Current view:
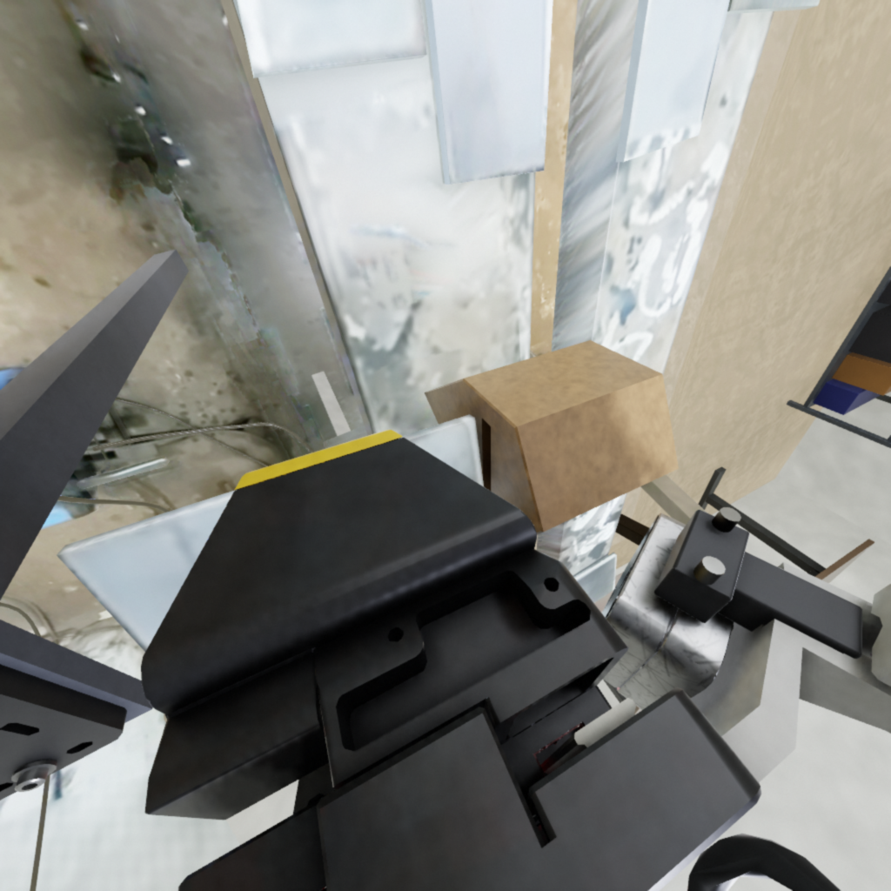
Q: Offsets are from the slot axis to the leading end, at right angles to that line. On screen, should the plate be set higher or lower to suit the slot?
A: lower
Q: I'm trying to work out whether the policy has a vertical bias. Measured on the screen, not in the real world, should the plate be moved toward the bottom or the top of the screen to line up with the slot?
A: Bottom
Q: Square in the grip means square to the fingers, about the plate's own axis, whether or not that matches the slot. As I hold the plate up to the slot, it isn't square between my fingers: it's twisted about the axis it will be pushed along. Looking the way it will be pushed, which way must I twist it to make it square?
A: Clockwise
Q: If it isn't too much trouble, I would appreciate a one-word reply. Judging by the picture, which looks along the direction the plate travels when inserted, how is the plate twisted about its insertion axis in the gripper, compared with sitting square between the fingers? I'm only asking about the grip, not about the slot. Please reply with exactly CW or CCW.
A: CCW
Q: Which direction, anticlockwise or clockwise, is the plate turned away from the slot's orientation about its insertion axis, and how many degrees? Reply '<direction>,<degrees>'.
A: anticlockwise,14
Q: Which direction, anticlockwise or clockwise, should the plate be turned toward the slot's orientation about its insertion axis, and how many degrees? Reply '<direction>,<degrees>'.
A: clockwise,14
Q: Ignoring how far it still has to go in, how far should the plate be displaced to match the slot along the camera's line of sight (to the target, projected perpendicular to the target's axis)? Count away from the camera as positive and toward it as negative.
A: -3 mm
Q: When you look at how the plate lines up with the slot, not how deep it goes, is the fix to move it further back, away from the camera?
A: No
